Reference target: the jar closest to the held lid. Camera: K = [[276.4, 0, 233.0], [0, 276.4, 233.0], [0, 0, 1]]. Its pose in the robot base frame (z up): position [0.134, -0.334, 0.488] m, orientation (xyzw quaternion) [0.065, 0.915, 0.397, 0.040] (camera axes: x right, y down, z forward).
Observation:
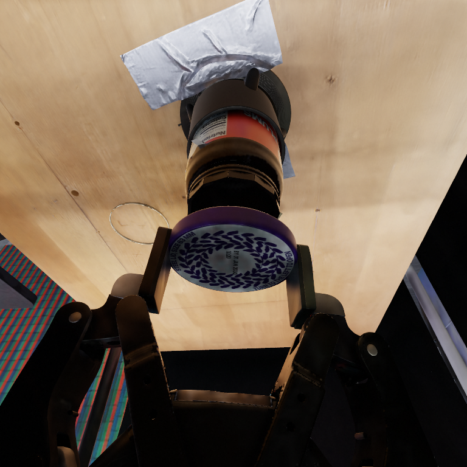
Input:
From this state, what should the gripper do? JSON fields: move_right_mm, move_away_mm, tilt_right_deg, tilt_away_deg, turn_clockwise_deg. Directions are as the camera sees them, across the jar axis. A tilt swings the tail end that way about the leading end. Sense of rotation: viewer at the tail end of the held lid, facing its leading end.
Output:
{"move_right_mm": -0.3, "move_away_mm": 10.0, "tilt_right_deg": 2, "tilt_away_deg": -6, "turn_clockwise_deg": 0}
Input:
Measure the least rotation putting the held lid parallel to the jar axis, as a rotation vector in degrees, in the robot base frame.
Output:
[5, -3, 0]
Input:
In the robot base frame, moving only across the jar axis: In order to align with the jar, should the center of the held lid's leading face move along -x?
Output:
no
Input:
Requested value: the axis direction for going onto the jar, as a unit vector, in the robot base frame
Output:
[0.00, 0.00, -1.00]
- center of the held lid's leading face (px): (232, 247)
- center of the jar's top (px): (233, 215)
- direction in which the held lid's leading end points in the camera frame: [0.06, -0.79, 0.60]
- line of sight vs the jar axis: 43 degrees
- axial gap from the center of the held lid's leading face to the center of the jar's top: 35.8 mm
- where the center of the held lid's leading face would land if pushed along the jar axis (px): (234, 203)
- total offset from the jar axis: 10.0 mm
